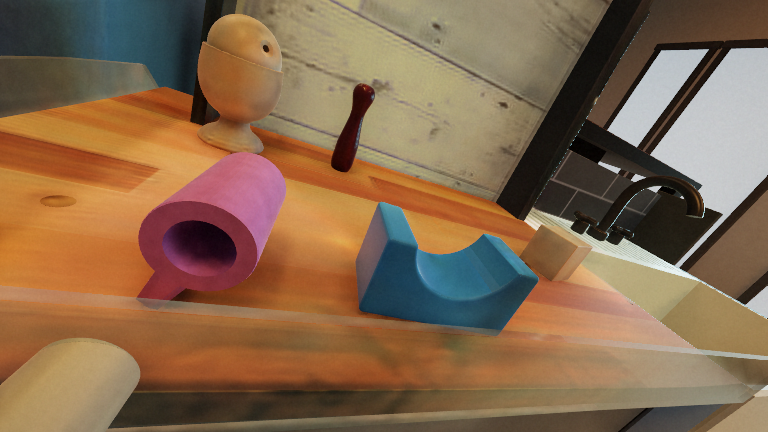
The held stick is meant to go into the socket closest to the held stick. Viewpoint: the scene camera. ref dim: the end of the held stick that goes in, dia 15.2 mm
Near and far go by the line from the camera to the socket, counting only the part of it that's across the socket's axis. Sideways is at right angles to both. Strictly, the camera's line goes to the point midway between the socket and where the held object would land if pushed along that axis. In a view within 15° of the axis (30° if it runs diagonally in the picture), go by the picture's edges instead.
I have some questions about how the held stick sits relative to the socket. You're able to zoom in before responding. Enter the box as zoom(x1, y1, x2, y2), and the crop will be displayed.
zoom(0, 82, 350, 432)
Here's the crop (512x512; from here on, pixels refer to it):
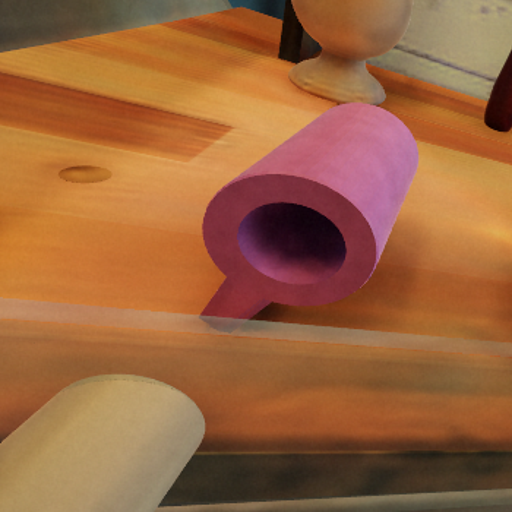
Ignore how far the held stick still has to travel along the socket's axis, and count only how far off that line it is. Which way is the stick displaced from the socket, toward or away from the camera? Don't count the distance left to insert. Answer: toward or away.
away
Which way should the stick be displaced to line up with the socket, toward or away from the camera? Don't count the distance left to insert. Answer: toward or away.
toward
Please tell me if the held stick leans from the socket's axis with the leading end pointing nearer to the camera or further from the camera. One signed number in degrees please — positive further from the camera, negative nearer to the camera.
3
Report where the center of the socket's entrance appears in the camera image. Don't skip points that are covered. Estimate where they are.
(293, 245)
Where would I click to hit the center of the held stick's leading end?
(134, 419)
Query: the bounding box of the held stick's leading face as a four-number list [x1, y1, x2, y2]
[53, 371, 207, 462]
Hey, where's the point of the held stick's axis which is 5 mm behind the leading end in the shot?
(96, 461)
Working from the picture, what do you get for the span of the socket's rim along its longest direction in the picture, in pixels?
111 px
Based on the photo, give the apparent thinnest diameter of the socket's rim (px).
79 px
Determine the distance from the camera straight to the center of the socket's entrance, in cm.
8.1 cm
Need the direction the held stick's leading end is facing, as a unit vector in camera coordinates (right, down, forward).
[-0.15, -0.39, 0.91]
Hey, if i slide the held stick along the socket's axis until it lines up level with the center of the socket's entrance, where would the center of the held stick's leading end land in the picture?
(245, 286)
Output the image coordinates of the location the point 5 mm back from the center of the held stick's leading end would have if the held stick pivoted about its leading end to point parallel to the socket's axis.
(97, 462)
